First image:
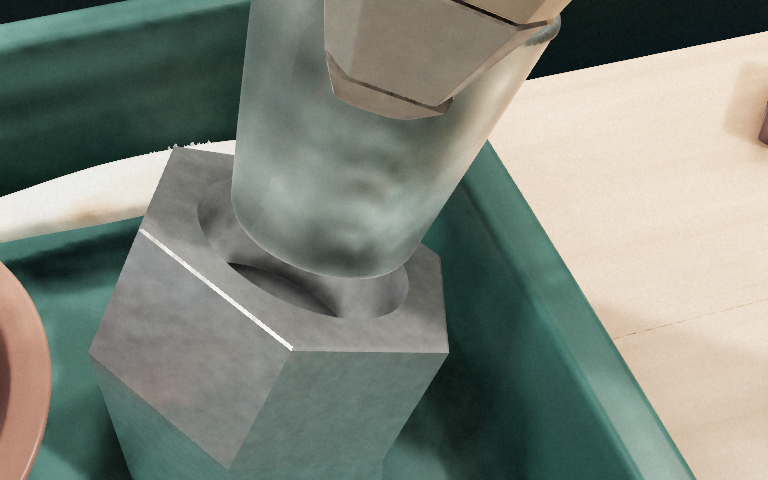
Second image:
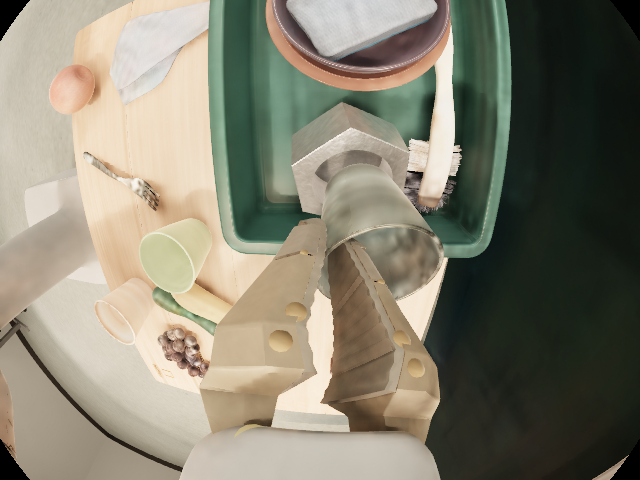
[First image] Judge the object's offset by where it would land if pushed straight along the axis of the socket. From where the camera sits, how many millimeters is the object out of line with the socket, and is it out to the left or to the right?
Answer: 1.4 mm, to the right
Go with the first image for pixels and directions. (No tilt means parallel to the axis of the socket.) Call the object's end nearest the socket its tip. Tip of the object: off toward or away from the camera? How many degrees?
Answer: Away, 6°
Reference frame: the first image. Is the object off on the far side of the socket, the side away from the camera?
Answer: Yes
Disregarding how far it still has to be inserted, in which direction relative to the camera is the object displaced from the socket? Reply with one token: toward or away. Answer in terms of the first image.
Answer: away
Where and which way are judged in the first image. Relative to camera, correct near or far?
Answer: Near
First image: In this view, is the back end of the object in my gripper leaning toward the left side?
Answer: Yes
